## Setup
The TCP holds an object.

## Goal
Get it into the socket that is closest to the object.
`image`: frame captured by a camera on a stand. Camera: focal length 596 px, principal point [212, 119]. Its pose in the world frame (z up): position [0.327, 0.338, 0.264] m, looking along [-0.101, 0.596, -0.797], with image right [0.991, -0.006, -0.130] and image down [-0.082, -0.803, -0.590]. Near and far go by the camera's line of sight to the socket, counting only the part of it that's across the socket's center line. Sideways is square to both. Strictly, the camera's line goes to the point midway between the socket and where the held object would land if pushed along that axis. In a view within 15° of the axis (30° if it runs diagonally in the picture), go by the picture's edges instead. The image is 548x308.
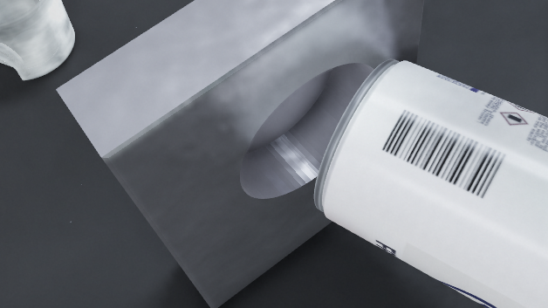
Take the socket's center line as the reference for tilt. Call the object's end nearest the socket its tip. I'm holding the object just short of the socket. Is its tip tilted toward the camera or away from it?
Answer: Toward the camera.
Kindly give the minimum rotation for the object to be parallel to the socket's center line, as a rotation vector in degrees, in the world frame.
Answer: [0, 0, -20]
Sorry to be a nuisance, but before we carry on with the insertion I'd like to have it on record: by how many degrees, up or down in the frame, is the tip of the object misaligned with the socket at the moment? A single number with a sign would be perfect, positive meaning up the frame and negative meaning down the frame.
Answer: -17.7°
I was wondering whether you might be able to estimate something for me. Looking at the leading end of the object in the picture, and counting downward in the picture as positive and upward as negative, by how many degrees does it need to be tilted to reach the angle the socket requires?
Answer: -17.7°
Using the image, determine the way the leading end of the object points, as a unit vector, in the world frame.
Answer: [-0.80, 0.60, 0.00]
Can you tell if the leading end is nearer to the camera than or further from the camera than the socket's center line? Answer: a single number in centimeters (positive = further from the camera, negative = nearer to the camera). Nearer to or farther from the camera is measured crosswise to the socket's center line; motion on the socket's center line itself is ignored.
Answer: 0.45
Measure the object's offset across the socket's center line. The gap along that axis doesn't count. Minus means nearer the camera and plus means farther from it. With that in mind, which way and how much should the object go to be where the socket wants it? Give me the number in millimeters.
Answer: -4.5 mm
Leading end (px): [356, 135]
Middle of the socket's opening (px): [312, 135]
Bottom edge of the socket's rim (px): [250, 196]
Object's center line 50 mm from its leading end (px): [501, 205]
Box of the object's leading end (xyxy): [312, 58, 396, 209]
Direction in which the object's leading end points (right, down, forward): [-0.79, -0.42, 0.44]
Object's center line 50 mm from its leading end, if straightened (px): [469, 242]
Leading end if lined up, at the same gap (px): [330, 153]
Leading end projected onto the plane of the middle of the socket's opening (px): [337, 117]
